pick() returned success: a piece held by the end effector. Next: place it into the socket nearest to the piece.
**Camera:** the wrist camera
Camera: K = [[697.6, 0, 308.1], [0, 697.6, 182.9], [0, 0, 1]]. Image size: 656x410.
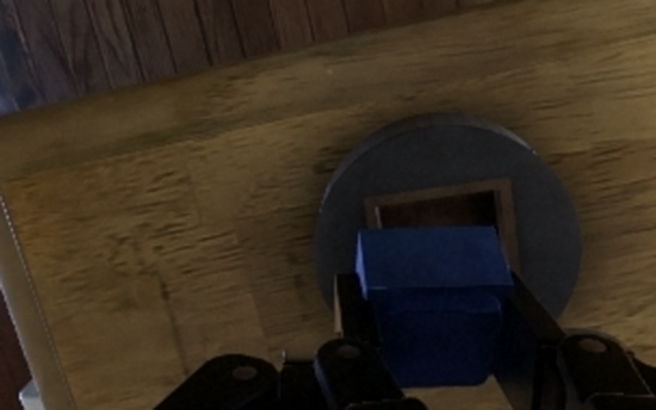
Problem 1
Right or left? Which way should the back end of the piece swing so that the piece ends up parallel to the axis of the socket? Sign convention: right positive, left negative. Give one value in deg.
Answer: -2

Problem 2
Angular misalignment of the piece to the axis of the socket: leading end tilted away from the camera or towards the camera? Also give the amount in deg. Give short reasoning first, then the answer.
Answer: If it were straight, the piece would be seen about 22° from end-on
It's seen about 47° from end-on
Its back end leans 47 - 22 = 25° away from the camera, so its leading end points towards the camera
Answer: Towards, 25 degrees

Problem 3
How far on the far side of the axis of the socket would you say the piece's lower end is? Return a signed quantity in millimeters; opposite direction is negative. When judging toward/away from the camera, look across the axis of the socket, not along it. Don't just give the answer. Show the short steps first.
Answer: Leading end at (419, 274), socket at (445, 255)
Gap along the axis ≈ 19.1 mm
Pushed straight in, it lands at (416, 248)
Its miss has a component of 12.5 px towards the camera
Scale that way ≈ 3.44 px/mm
Offset = 12.5 / 3.44 = 3.6 mm
Answer: -3.6

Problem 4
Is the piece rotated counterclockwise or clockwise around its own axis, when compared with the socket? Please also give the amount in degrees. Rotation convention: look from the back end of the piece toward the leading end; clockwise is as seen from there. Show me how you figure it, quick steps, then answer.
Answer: Across its leading end, its midline runs from (356, 276) to (483, 273)
Matched to the socket, that would run from (356, 284) to (484, 264)
So it's rolled about 11° clockwise
Answer: Clockwise, 11 degrees
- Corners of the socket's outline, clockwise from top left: (375, 206), (500, 189), (513, 303), (393, 318)
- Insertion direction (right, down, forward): [0.10, -0.25, 0.96]
